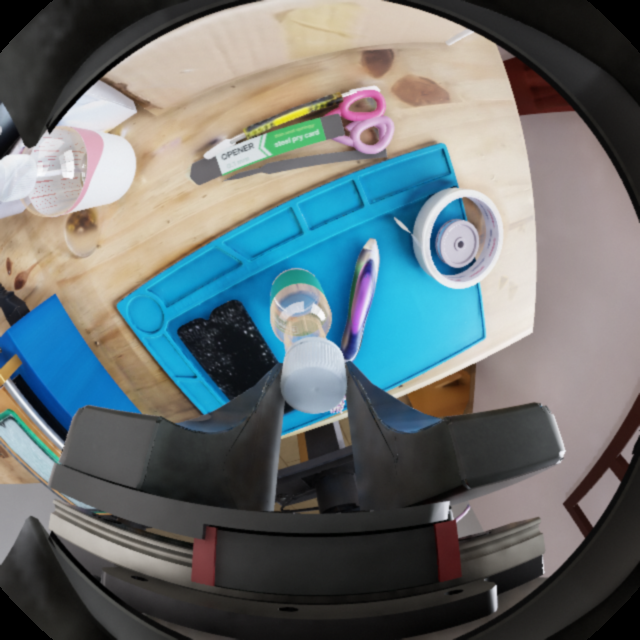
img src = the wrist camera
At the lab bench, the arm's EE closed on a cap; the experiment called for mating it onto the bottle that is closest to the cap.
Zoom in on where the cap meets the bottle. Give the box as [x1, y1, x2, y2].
[250, 300, 390, 440]
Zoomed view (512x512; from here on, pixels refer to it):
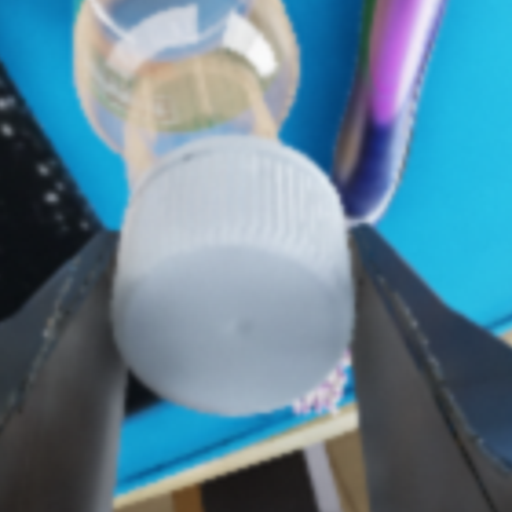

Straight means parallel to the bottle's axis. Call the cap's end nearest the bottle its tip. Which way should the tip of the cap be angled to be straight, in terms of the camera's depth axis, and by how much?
Toward the camera, 3°

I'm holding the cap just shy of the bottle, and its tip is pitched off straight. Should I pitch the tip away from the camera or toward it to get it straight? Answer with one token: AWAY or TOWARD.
TOWARD

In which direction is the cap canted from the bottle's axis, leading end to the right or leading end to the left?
right

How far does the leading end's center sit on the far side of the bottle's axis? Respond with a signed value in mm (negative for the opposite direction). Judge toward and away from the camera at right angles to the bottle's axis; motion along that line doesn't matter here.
-4.7

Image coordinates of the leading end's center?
(234,230)

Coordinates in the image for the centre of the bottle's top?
(210,181)

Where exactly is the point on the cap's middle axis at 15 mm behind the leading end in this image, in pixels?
(232,293)

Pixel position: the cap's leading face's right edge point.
(343,214)

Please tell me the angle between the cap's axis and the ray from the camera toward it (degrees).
34 degrees

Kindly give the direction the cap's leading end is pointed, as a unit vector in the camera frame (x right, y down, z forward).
[-0.01, -0.43, 0.90]

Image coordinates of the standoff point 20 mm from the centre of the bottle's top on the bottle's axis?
(225,254)

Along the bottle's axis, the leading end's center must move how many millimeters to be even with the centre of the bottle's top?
20.8 mm

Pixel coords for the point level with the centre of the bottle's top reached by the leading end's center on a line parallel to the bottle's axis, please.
(217,155)
